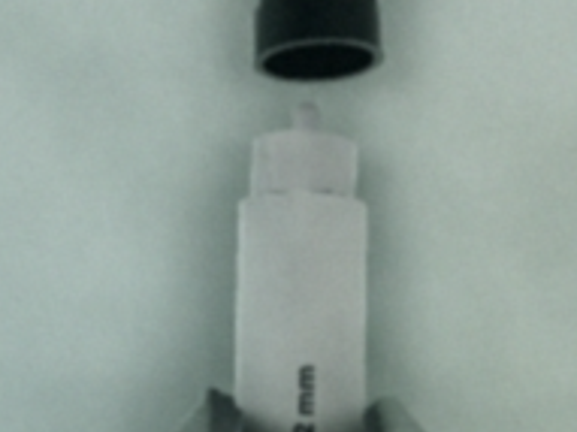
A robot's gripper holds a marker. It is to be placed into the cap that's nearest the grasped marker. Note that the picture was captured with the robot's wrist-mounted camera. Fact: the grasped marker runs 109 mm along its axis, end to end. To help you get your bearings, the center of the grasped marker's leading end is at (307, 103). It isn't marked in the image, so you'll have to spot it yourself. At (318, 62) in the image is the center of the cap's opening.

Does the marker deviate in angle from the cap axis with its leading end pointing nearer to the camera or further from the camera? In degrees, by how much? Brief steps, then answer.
If it were straight, the marker would be seen about 73° from end-on
It's seen about 73° from end-on
Its tail end leans 73 - 73 = 0°
Answer: 0°
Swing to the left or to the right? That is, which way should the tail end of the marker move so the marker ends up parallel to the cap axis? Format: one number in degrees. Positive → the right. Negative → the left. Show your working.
Leading end at (307, 103)
30 mm back along its center line: (303, 343)
If it were straight, that would be at (321, 342)
The difference has a component of 18.3 px to the left
At about 8.28 px/mm, that's 18.3 / 8.28 = 2.2 mm
Its tail end leans asin(2.2 / 30) = 4° that way, so its leading end points to the right
Answer: +4
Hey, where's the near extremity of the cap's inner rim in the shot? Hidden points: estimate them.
(317, 42)
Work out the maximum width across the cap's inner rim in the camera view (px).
112 px
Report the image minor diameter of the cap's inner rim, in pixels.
37 px
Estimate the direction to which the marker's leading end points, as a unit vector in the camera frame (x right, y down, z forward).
[0.02, -0.99, 0.16]
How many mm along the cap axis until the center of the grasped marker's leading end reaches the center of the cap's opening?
5.2 mm
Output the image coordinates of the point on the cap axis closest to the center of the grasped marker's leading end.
(321, 102)
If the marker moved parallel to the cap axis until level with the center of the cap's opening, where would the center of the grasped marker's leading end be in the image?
(304, 63)
